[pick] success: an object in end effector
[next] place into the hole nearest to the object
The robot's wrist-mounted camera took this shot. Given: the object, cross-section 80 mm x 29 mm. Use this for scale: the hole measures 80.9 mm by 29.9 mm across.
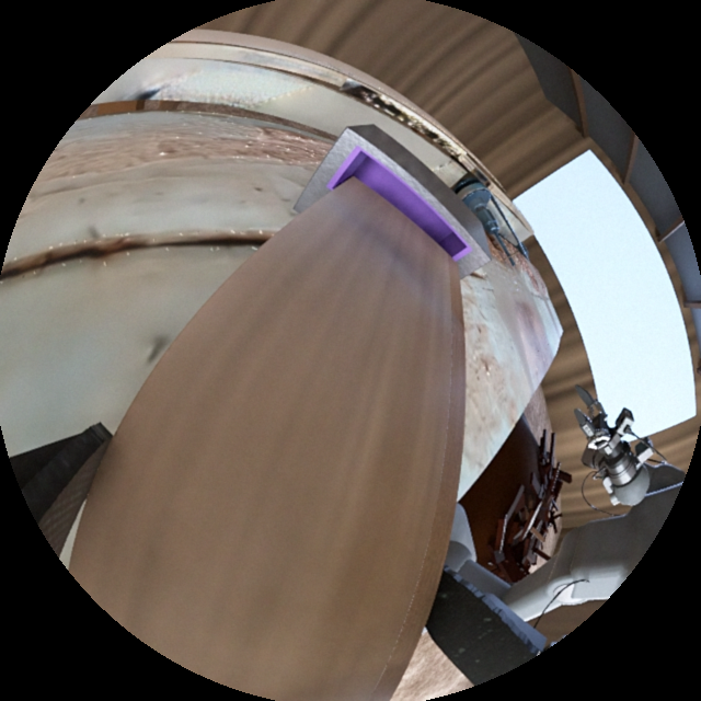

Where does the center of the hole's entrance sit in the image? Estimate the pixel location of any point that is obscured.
[401, 213]
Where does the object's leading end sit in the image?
[394, 235]
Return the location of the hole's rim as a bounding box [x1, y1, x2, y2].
[331, 150, 467, 271]
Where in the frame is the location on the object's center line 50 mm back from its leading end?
[378, 279]
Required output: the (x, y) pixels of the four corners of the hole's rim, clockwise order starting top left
[360, 150], [467, 246], [431, 271], [331, 188]
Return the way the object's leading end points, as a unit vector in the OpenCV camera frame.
[0.27, -0.75, 0.60]
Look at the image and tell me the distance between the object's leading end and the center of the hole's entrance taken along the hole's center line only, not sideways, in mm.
2.2 mm
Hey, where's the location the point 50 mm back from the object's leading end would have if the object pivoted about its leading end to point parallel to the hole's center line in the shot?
[373, 283]
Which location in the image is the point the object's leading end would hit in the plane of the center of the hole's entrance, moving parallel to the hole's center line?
[394, 233]
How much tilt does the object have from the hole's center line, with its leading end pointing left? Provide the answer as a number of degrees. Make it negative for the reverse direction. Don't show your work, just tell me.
+2
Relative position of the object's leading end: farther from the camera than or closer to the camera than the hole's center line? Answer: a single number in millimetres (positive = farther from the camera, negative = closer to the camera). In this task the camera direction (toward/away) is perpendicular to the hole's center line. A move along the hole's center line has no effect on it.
+14.1
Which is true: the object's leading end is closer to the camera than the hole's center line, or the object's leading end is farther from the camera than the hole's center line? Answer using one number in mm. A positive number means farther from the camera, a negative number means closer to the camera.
+14.1
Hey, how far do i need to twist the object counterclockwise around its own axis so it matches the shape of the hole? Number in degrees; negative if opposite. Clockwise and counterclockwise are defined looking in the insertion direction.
-2
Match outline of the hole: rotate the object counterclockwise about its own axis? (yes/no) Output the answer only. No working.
No
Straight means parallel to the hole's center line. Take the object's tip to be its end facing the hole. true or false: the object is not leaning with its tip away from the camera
false
